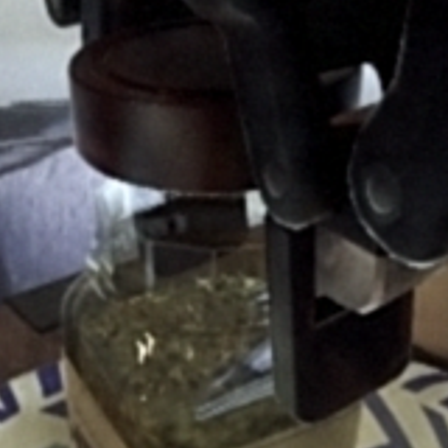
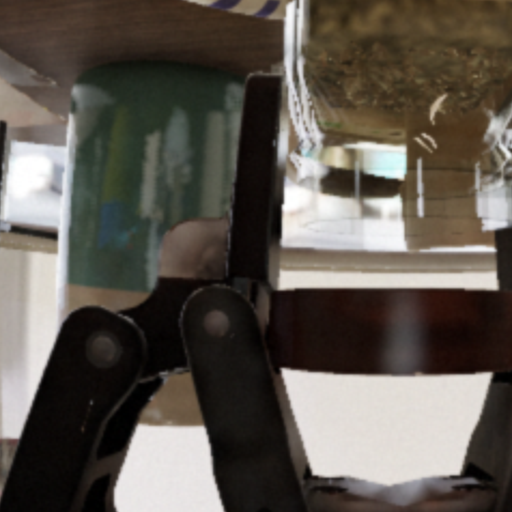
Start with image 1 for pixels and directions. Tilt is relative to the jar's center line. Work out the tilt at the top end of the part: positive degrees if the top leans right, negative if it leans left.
-3°

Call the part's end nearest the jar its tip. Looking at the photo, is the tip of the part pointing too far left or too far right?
It's pointing too far right.

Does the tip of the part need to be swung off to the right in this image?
No.

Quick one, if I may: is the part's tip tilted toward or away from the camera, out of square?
Away

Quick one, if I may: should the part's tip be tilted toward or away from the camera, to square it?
Toward

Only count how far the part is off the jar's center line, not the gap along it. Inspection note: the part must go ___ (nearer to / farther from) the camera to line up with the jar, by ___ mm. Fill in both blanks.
Farther from, 1.8 mm

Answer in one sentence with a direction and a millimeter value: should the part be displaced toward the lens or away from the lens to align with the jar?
It should be displaced 1.8 mm away from the lens.

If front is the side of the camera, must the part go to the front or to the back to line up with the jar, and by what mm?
To the back, 1.8 mm.
